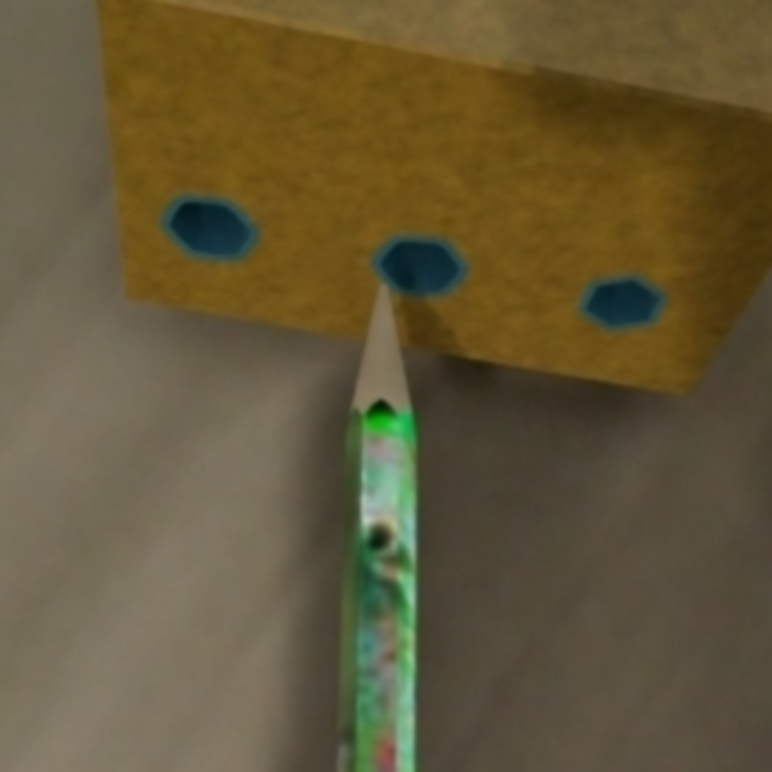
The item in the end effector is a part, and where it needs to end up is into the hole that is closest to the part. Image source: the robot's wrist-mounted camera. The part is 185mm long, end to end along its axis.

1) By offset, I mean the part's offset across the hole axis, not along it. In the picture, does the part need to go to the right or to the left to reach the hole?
It needs to go to the right.
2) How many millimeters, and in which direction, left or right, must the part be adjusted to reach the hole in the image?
4 mm, right
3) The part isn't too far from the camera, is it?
No, it isn't.
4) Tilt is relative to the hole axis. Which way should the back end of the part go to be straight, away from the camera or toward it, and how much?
Away from the camera, 3 degrees.
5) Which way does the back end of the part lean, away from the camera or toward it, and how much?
Toward the camera, 3 degrees.
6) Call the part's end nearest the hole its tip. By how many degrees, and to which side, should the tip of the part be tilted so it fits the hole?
5° to the right
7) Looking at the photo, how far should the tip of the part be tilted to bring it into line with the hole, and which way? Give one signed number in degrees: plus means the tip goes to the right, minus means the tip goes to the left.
5°
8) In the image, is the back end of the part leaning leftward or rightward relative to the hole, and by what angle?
Rightward, 5°
